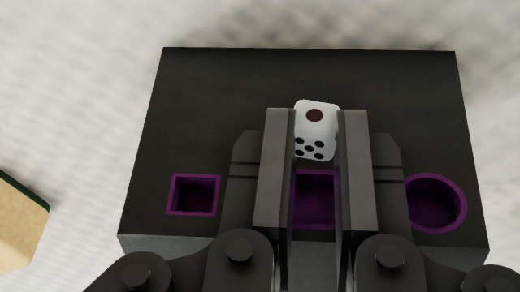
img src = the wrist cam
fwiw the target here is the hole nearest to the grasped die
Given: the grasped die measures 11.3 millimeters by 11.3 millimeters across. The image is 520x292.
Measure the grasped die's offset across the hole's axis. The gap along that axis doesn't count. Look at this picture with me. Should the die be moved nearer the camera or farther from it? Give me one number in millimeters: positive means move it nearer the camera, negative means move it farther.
+5 mm

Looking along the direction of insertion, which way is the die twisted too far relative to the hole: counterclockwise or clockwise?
clockwise

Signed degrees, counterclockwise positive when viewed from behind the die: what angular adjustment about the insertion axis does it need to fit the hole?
+11

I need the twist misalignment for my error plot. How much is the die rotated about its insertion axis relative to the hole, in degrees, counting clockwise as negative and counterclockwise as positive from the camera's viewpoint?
-11°

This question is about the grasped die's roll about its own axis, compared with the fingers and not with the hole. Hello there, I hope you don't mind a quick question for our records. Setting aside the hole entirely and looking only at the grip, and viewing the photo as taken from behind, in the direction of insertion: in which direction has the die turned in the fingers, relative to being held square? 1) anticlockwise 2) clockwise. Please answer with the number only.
2
